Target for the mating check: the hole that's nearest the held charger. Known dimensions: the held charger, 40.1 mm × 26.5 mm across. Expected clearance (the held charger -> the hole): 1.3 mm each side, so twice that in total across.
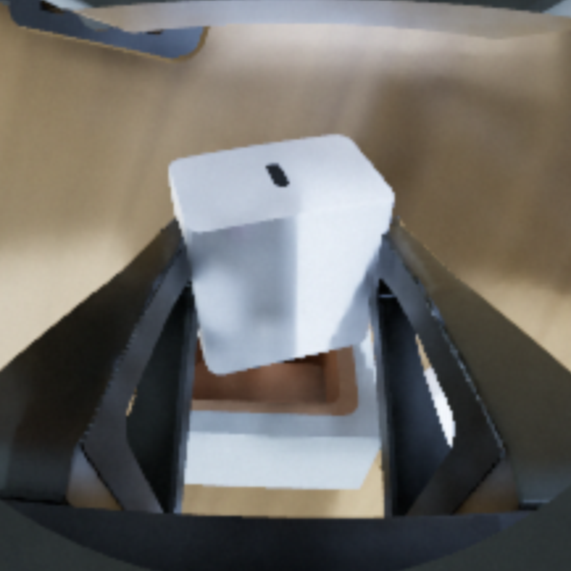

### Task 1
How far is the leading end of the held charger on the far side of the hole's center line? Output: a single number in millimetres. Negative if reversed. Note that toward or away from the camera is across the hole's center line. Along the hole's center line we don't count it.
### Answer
-2.2
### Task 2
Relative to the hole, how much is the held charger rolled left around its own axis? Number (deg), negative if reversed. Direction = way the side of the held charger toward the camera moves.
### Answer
-16
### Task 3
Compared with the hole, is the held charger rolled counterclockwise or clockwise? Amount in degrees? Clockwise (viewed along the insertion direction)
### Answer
16° counterclockwise
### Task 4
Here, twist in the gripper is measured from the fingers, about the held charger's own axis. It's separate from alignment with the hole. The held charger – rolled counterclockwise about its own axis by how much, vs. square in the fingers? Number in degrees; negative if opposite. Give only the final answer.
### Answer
17
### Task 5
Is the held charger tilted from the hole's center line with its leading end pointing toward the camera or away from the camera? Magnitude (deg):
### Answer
0°
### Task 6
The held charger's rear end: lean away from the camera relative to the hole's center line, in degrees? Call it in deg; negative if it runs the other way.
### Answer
0
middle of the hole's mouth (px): (261, 358)
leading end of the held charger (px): (276, 358)
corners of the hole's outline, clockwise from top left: (190, 316), (333, 321), (340, 404), (180, 399)
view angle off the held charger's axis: 37°
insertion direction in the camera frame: [0.02, 0.58, 0.82]
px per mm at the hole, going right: 3.6
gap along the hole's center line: 3.3 mm
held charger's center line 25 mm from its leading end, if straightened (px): (283, 294)
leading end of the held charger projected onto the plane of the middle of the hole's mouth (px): (276, 365)
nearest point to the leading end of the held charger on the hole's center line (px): (262, 350)
